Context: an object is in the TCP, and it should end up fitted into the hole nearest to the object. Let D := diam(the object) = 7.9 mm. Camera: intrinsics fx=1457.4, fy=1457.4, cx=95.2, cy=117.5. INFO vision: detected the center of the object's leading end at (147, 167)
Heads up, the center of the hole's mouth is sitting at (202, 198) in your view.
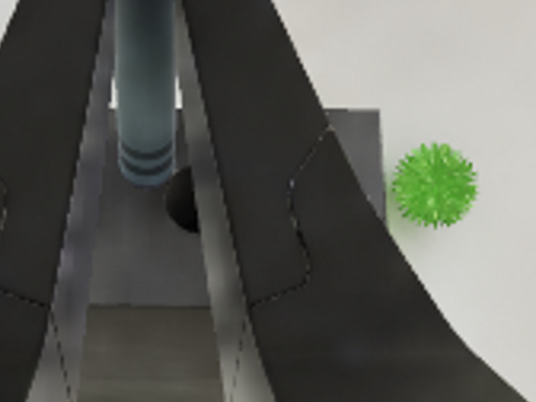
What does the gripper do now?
Move the object 8 mm right and 2 mm towards the camera. Then slide it straight in.
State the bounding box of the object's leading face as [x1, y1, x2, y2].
[121, 144, 173, 191]
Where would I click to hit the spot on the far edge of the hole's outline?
(202, 163)
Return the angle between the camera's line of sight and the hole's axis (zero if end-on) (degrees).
24
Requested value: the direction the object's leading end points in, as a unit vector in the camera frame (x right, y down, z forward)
[0.04, 0.45, 0.89]
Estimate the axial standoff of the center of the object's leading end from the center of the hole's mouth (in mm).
5
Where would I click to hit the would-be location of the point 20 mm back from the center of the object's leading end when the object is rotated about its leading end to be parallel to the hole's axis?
(145, 103)
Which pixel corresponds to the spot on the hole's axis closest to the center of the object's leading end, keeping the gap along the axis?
(203, 183)
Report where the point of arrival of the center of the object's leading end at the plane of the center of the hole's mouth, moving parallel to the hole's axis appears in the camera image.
(147, 182)
